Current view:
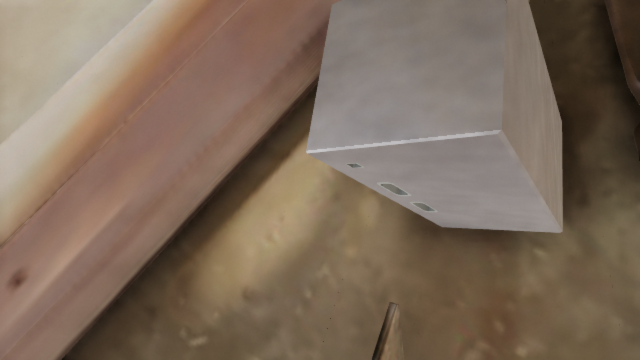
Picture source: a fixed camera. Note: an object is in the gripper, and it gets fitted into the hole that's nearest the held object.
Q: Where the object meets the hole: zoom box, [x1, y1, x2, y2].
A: [300, 140, 520, 360]
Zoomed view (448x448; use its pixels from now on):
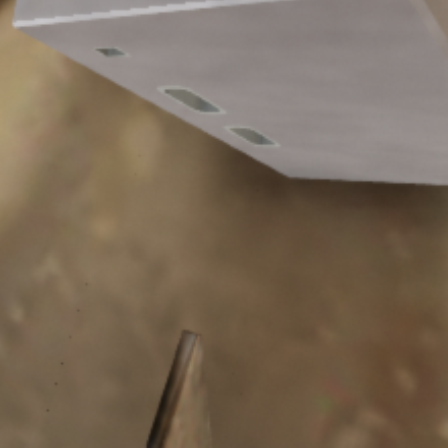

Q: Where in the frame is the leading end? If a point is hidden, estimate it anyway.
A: x=191, y=332

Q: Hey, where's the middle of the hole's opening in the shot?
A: x=192, y=101

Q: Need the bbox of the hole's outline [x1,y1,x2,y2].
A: [164, 89, 220, 112]

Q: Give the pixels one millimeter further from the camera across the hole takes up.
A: 1.8

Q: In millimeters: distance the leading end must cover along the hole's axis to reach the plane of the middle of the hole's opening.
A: 29.8 mm

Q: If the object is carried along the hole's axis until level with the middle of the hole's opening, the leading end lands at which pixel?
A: x=215, y=97

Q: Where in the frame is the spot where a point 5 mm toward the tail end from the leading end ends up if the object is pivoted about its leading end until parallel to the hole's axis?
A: x=187, y=375

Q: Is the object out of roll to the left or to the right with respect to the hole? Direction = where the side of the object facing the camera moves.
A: left

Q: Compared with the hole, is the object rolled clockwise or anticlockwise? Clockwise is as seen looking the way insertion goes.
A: anticlockwise

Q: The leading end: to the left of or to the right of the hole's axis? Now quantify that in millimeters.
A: right, 3.0 mm

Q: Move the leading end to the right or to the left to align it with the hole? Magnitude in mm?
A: left, 3.0 mm

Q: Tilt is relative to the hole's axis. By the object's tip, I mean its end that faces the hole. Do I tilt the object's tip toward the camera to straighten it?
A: No.
